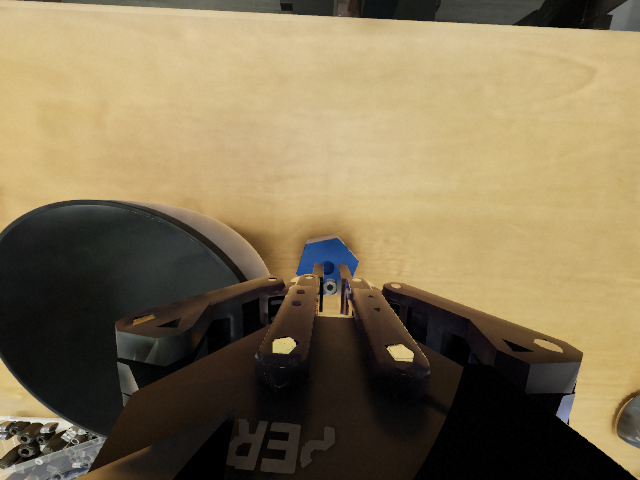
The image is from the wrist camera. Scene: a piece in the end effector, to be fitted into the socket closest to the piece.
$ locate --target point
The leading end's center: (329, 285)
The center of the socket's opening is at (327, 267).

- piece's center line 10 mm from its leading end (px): (330, 287)
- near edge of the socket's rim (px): (326, 260)
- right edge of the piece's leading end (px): (336, 284)
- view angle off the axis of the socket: 18.6°
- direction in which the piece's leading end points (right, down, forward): [0.03, 0.07, 1.00]
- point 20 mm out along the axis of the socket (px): (328, 275)
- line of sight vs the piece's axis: 9.6°

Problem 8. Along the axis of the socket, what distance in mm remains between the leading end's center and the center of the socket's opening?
Can't tell exactly at this size: probably 19 to 37 mm. A closer look would help.
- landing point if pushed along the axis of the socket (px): (328, 274)
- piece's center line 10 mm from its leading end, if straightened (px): (330, 291)

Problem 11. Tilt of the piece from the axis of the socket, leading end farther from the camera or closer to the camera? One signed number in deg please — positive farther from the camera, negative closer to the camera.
14.3

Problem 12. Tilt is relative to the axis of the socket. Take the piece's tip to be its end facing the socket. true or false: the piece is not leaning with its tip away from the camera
false

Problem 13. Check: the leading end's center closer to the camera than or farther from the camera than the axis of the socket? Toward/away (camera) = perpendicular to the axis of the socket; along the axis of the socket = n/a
farther

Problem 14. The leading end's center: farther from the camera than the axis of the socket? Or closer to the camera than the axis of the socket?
farther

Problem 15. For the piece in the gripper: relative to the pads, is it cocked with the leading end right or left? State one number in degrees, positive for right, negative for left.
-0.1
